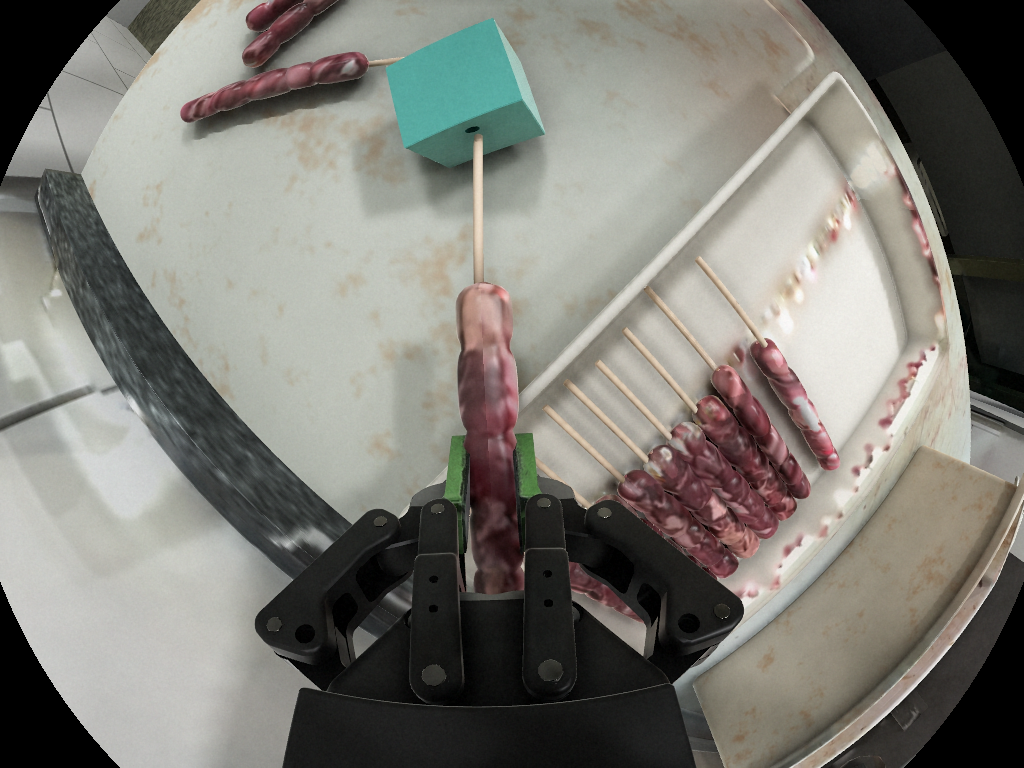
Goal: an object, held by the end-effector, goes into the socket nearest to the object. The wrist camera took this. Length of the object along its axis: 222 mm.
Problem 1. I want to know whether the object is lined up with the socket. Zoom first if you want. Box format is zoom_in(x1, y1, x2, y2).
zoom_in(420, 110, 520, 210)
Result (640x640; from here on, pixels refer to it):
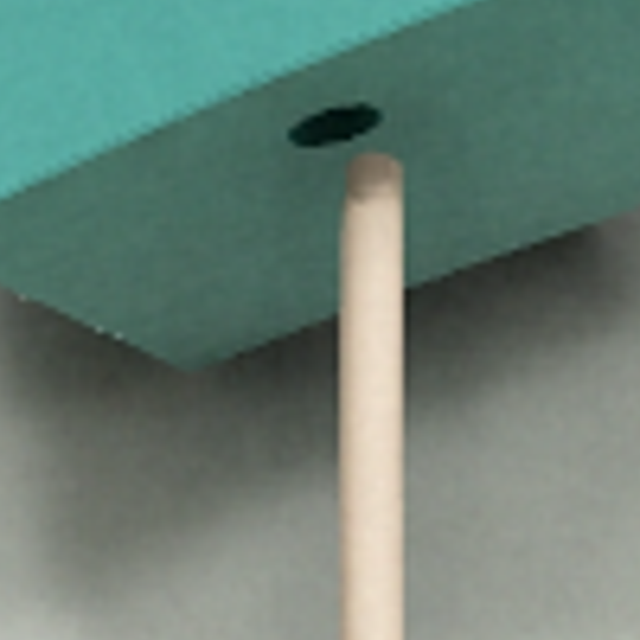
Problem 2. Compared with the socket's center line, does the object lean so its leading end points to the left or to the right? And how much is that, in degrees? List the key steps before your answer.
Leading end at [372, 164]
30 mm back along its center line: [380, 513]
If it were straight, that would be at [477, 530]
The difference has a component of 88.0 px to the left
At about 14.65 px/mm, that's 88.0 / 14.65 = 6.0 mm
Its back end leans asin(6.0 / 30) = 12° that way, so its leading end points to the right
=> right, 12°
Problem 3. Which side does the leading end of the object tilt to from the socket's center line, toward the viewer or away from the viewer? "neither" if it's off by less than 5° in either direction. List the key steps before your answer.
If it were straight, the object would be seen about 66° from end-on
It's seen about 54° from end-on
Its back end leans 66 - 54 = 12° toward the viewer, so its leading end points away from the viewer
=> away
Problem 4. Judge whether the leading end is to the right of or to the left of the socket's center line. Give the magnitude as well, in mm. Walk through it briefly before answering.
Leading end at [372, 164], socket at [335, 126]
Gap along the axis ≈ 2.9 mm
Pushed straight in, it lands at [362, 130]
Its miss has a component of 24.9 px to the right
Scale that way ≈ 14.08 px/mm
Offset = 24.9 / 14.08 = 1.8 mm
=> right, 1.8 mm
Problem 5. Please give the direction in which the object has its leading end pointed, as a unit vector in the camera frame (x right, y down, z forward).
[-0.05, -1.00, -0.04]
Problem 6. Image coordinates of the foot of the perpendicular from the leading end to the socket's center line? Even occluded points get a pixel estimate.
[344, 160]
